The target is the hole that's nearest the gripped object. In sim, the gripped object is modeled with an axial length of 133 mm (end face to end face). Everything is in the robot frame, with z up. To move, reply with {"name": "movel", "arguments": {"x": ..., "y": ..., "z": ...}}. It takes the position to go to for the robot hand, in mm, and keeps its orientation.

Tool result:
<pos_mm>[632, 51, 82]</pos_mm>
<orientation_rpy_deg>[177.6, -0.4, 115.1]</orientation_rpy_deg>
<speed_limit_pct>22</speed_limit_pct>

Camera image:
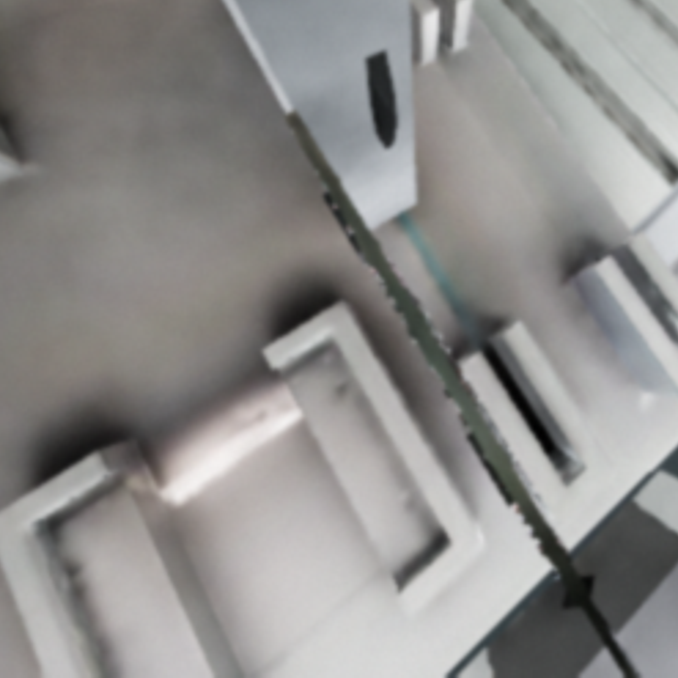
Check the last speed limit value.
22%
